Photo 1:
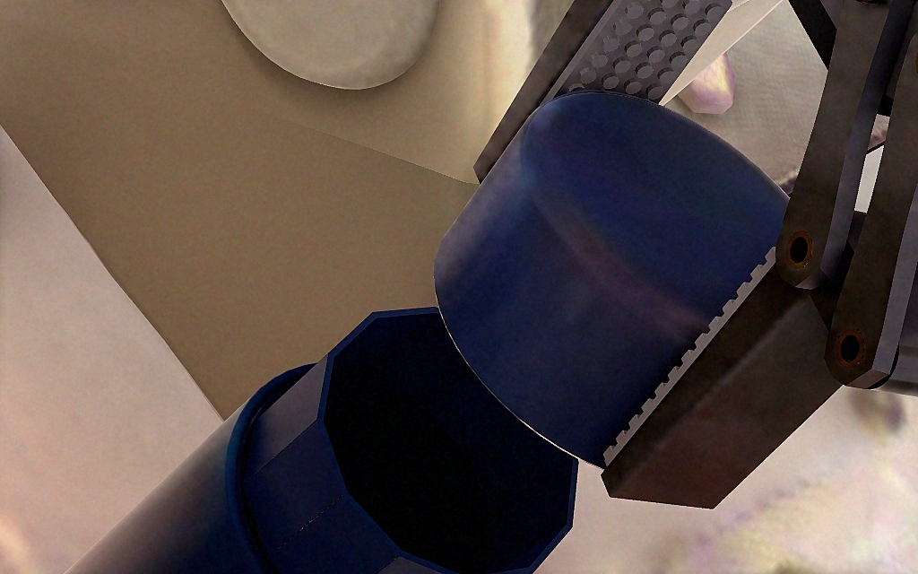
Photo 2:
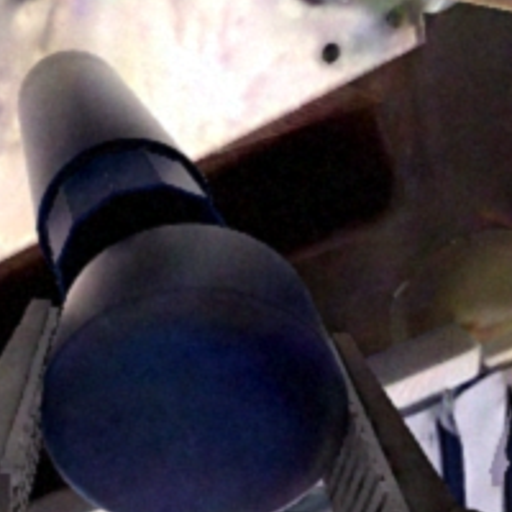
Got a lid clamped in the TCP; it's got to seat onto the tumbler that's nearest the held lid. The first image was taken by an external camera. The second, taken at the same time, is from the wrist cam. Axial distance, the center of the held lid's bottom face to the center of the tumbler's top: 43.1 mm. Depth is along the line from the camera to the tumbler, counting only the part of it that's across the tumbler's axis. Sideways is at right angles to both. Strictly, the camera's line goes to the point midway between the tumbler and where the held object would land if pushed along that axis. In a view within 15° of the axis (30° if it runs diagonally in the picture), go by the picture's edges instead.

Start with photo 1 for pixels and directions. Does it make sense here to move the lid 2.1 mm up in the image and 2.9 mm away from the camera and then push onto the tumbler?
No. That move goes the wrong way. Swing the lid's tail end 11 degrees down in the image and 11 degrees towards the camera, pivoting on its leading end. Move the lid 2.1 mm up in the image and 2.9 mm towards the camera. Then push it straight on.

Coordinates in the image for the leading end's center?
(590, 344)

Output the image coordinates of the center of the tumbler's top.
(452, 441)

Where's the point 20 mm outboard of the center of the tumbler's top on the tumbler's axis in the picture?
(506, 397)

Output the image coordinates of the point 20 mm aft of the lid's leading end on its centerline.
(648, 269)

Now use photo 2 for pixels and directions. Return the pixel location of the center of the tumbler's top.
(147, 268)

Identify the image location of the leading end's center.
(186, 339)

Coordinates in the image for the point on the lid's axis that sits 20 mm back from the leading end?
(189, 388)

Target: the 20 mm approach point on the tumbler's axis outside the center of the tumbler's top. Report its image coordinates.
(162, 302)

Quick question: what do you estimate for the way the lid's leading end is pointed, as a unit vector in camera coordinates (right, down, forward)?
[0.03, -0.46, 0.89]

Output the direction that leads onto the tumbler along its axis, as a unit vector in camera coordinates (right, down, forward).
[-0.23, -0.51, 0.83]

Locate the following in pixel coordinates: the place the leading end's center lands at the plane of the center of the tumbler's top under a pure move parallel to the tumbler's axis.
(148, 258)

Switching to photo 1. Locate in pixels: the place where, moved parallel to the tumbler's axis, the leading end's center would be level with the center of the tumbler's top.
(467, 442)

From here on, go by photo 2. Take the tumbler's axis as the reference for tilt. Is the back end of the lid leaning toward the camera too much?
Yes

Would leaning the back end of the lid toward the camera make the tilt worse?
Yes
